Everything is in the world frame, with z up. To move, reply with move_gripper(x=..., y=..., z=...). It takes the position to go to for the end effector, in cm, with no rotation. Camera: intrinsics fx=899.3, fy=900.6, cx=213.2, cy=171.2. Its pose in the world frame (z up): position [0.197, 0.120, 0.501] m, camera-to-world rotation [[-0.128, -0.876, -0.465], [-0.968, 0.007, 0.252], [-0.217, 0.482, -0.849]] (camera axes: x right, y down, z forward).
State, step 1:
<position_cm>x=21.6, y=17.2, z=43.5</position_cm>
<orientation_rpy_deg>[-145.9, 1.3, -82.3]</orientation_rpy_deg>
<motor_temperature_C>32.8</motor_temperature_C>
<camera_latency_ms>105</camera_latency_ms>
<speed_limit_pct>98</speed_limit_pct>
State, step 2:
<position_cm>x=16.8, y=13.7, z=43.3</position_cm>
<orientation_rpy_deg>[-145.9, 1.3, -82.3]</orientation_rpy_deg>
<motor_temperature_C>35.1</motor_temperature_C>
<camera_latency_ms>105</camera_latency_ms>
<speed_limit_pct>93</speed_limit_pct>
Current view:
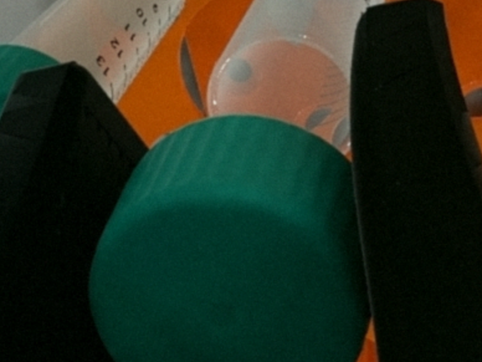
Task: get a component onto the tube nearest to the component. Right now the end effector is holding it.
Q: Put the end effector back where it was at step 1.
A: move_gripper(x=21.6, y=17.2, z=43.5)

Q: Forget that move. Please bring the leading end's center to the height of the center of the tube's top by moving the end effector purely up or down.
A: move_gripper(x=16.8, y=13.7, z=40.9)
